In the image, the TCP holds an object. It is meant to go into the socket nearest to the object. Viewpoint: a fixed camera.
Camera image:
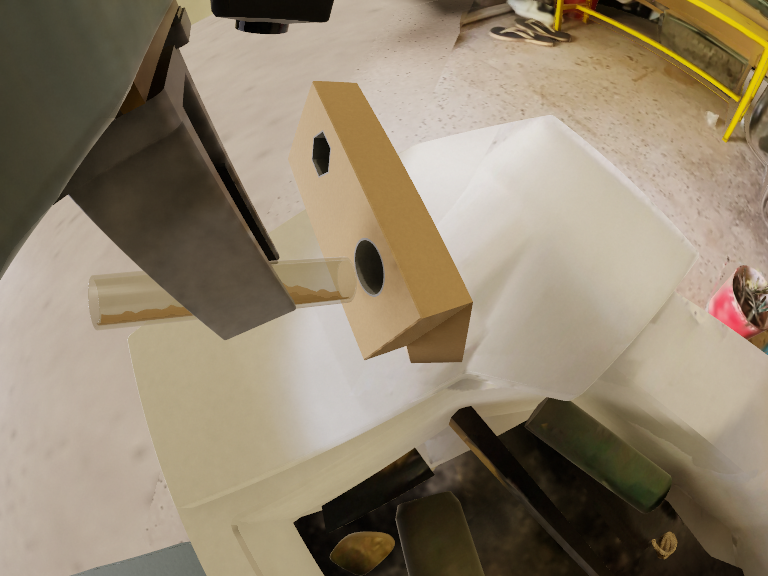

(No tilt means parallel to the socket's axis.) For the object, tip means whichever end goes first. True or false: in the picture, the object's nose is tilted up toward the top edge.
False
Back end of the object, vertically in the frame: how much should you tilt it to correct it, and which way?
7°, down
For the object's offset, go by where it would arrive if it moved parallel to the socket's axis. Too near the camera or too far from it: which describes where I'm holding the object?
Too far from it.
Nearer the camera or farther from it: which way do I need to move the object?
Nearer the camera.
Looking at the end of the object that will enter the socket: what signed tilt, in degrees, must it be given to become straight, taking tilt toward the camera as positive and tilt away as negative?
2°
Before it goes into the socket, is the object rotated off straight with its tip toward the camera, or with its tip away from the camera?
It's rotated with its tip away from the camera.
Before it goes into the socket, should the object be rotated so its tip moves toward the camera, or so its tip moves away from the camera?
It should be rotated so its tip moves toward the camera.
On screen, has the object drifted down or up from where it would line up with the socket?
Down
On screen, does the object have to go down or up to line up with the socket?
Up
